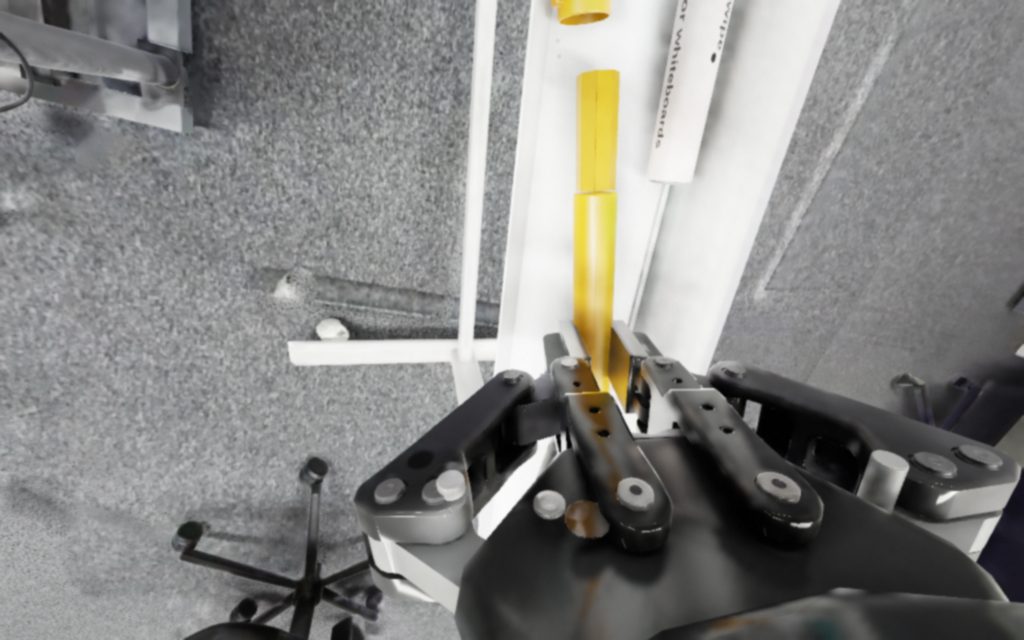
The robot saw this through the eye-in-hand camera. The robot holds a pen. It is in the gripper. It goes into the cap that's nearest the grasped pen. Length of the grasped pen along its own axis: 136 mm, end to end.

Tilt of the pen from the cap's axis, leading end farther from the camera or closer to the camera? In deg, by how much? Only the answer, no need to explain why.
6.0 deg farther

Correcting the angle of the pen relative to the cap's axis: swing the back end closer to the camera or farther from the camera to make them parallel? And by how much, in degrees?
6.0 deg farther

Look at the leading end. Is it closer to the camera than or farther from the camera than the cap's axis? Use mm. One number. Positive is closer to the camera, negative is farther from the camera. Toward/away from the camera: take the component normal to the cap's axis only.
-1.5
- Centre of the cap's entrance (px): (584, 19)
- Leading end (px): (597, 74)
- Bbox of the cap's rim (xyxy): [559, 12, 609, 24]
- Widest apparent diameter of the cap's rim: 50 px
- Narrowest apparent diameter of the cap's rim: 10 px
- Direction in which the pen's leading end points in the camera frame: [-0.05, -0.93, -0.36]
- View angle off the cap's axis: 80.2 deg
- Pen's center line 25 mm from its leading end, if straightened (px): (596, 157)
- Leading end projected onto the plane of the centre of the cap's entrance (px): (598, 18)
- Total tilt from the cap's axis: 6.1 deg
